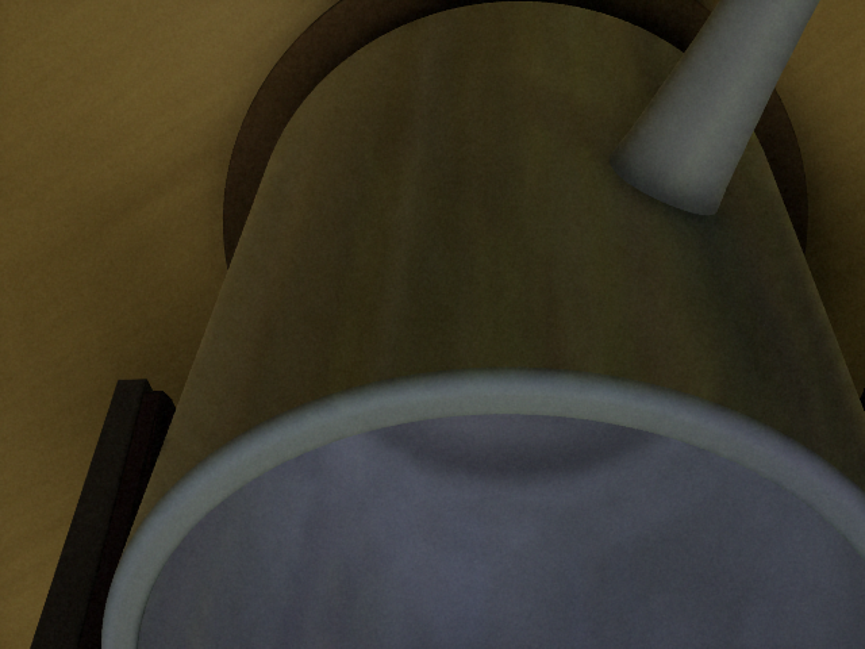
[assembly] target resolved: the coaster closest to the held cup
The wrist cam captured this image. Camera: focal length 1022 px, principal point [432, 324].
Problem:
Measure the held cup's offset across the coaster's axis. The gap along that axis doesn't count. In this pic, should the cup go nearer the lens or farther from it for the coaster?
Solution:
Farther
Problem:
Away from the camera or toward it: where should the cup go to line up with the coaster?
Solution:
Away from it
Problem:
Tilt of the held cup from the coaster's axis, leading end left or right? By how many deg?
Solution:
Right, 1 degree
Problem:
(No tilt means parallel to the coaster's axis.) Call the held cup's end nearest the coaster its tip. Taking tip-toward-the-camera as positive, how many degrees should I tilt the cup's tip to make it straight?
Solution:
-4 degrees
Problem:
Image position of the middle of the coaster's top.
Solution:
[510, 252]
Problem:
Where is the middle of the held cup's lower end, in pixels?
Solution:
[512, 260]
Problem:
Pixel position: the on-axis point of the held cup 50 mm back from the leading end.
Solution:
[511, 444]
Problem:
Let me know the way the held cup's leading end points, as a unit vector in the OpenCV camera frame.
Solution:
[0.07, -0.51, 0.85]
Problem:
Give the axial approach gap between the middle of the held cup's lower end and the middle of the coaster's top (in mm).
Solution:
5.5 mm
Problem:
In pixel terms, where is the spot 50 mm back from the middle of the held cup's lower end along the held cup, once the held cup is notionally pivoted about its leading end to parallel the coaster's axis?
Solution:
[518, 418]
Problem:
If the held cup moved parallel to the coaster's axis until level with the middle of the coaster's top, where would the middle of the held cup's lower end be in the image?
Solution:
[511, 247]
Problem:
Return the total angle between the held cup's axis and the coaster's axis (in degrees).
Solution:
4 degrees
